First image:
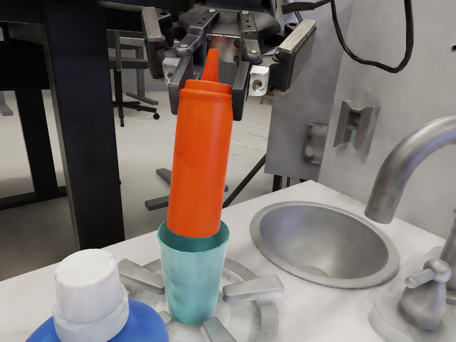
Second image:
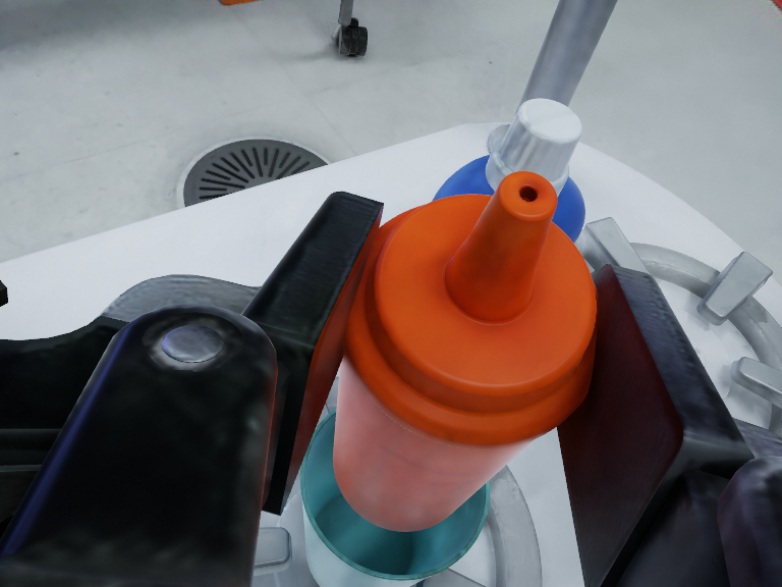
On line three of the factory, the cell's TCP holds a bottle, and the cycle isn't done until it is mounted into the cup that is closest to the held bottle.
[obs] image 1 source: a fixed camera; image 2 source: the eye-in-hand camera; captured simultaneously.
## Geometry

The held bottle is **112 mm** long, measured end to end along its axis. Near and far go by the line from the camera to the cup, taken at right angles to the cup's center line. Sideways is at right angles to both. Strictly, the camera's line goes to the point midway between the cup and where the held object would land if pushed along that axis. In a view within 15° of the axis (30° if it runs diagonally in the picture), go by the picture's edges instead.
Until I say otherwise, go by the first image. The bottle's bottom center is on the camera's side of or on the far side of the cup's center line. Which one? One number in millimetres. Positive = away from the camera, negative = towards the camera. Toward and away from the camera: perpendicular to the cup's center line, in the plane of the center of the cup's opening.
-2.9

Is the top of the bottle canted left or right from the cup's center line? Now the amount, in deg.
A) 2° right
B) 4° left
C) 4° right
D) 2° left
C

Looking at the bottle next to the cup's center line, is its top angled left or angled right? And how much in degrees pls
Right, 4°

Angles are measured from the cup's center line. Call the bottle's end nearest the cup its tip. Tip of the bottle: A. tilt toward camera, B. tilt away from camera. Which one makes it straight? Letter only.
B
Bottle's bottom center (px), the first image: [193, 226]
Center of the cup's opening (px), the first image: [193, 231]
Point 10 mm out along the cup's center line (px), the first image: [194, 218]
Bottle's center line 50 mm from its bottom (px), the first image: [201, 152]
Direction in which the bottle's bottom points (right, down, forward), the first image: [-0.13, 0.97, 0.23]
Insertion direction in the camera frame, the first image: [-0.07, 0.92, 0.38]
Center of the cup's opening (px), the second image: [397, 477]
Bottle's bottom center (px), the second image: [403, 458]
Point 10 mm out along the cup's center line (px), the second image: [404, 462]
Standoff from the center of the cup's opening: 5.4 mm
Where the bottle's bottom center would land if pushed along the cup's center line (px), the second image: [399, 466]
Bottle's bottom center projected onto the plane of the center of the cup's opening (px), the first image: [192, 233]

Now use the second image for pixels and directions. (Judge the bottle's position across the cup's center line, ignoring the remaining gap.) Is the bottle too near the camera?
No

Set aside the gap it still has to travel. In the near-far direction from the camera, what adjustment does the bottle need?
Move it nearer the camera.
